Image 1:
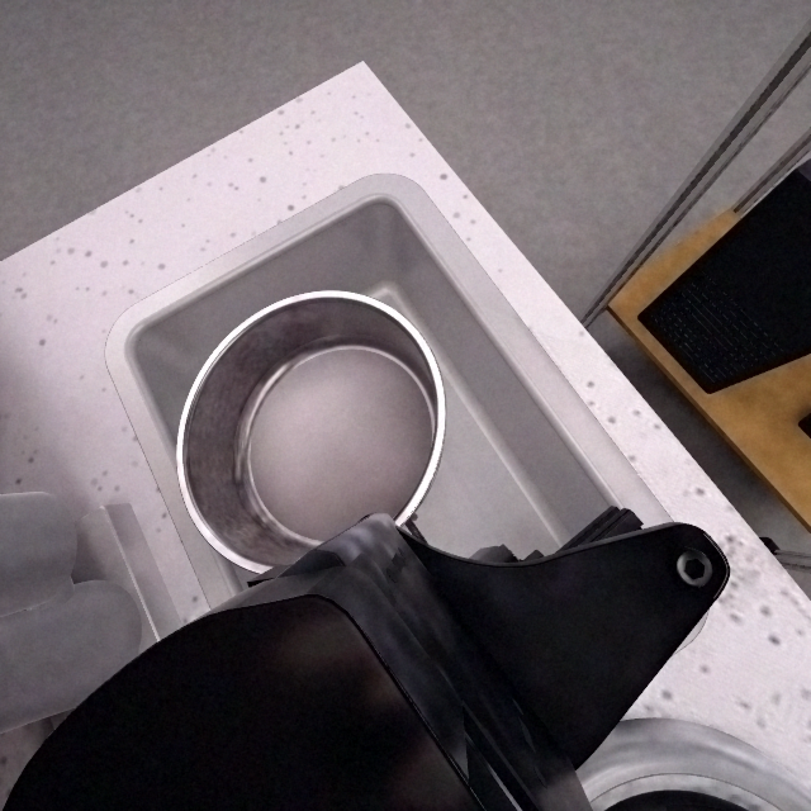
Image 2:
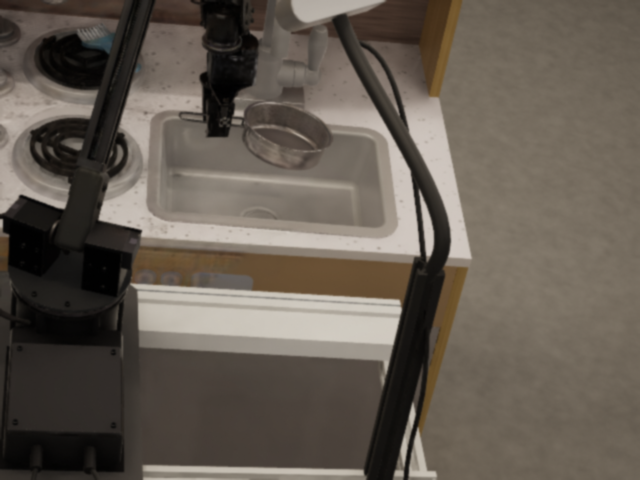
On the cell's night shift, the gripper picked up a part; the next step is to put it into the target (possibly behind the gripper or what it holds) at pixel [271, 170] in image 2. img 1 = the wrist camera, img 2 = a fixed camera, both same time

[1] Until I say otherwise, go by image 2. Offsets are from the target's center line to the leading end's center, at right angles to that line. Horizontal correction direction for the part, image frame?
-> left
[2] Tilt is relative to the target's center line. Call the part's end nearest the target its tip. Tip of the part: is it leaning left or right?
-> Left.
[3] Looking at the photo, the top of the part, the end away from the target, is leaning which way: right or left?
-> right
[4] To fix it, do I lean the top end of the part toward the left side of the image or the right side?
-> Left side
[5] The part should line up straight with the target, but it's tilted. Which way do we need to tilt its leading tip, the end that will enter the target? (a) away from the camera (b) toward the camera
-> a
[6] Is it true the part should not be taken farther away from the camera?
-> Yes
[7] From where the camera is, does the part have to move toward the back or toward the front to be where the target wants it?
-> front
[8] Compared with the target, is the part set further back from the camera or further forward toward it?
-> Further back
